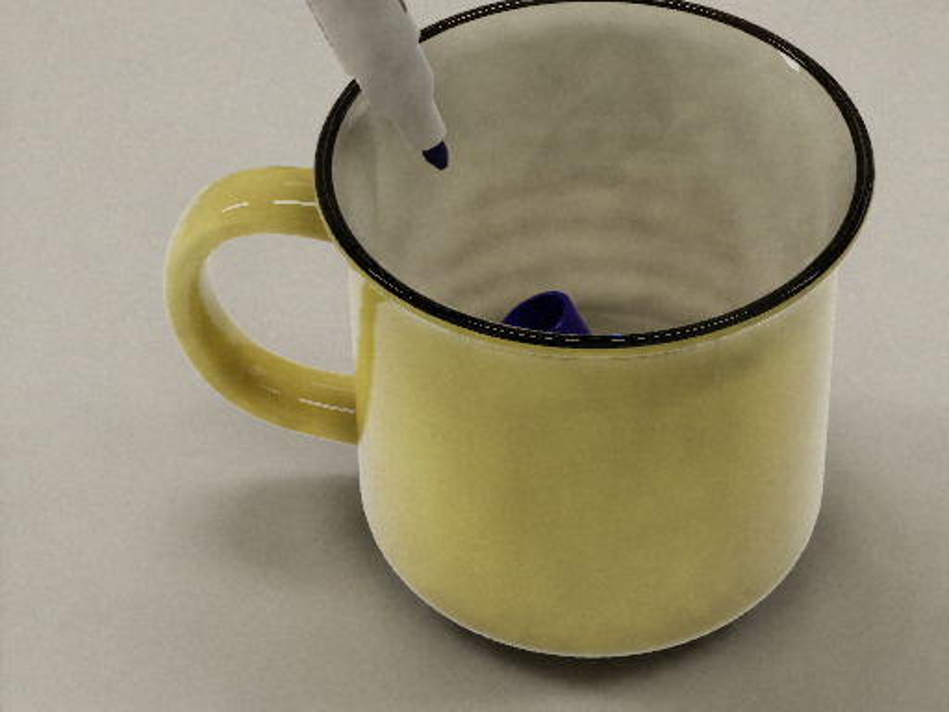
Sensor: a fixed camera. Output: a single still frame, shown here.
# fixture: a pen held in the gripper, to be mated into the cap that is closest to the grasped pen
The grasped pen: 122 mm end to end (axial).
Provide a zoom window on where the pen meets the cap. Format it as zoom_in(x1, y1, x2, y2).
zoom_in(290, 0, 730, 440)
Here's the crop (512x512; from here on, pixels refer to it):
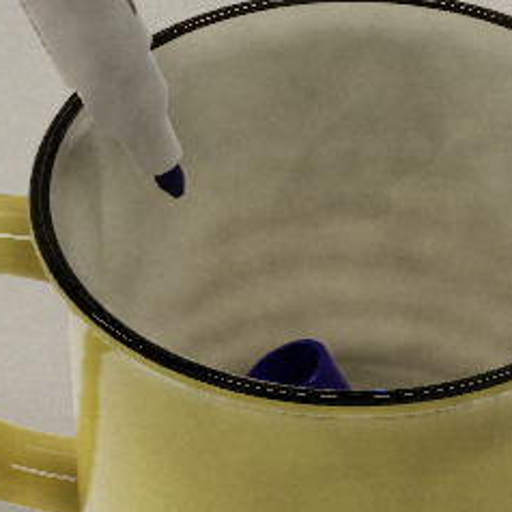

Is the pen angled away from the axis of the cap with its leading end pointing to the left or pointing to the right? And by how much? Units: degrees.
4° left

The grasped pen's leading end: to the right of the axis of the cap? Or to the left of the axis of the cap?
right

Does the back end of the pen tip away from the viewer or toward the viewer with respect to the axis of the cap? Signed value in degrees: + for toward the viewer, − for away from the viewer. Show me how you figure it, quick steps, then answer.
If it were straight, the pen would be seen about 64° from end-on
It's seen about 55° from end-on
Its back end leans 64 - 55 = 9° toward the viewer, so its leading end points away from the viewer
=> 9

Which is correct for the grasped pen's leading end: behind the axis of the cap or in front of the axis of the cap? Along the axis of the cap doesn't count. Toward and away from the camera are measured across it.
behind

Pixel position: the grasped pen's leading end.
(179, 196)

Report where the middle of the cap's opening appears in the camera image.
(283, 372)

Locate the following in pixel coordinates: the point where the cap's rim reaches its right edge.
(317, 348)

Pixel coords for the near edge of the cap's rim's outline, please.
(294, 389)

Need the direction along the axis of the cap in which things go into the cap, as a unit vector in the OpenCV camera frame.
[0.49, 0.71, 0.50]

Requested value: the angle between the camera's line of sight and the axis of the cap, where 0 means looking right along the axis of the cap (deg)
60

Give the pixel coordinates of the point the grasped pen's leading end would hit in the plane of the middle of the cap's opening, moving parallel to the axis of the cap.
(287, 358)

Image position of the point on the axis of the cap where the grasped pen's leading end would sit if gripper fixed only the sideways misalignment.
(174, 209)
